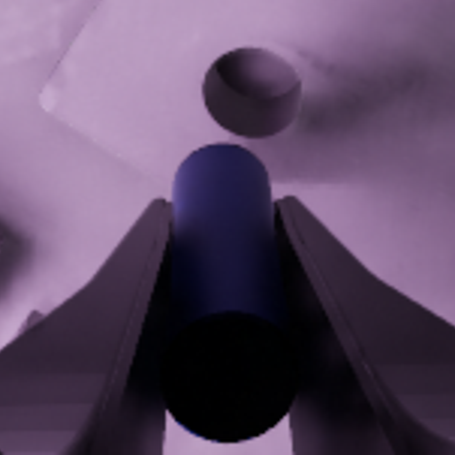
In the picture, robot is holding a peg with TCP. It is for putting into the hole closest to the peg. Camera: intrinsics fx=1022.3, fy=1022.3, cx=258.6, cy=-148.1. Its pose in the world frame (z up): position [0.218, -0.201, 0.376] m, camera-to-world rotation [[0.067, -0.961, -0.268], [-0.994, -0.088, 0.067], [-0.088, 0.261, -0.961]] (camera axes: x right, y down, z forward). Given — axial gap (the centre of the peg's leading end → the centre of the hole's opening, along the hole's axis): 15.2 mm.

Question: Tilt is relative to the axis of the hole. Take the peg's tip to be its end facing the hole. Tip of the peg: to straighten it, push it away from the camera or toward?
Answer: Toward

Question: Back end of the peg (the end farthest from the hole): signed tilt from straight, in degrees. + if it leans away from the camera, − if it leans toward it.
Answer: -11°

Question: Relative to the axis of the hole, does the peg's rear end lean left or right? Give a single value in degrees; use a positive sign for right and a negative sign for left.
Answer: 6

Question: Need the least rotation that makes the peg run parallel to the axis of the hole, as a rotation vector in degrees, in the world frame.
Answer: [-8, -10, 0]

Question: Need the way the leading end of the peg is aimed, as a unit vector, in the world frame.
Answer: [-0.17, 0.13, -0.98]

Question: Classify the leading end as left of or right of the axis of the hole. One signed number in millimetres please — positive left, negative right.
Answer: 2

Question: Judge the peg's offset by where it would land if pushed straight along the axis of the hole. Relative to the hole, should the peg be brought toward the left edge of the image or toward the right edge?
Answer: It should be brought toward the right edge.

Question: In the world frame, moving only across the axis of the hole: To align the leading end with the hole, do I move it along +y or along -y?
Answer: -y

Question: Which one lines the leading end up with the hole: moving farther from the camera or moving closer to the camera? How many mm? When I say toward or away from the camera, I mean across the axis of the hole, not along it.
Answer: Closer, 9 mm

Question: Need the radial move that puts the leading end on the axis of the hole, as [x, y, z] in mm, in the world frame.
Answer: [8.9, -3.0, 0.0]
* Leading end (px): (221, 189)
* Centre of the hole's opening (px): (252, 93)
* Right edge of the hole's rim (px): (301, 103)
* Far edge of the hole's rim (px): (243, 136)
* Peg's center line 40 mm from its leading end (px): (227, 333)
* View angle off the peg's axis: 24°
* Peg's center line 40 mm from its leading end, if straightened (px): (180, 381)
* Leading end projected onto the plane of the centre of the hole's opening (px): (232, 138)
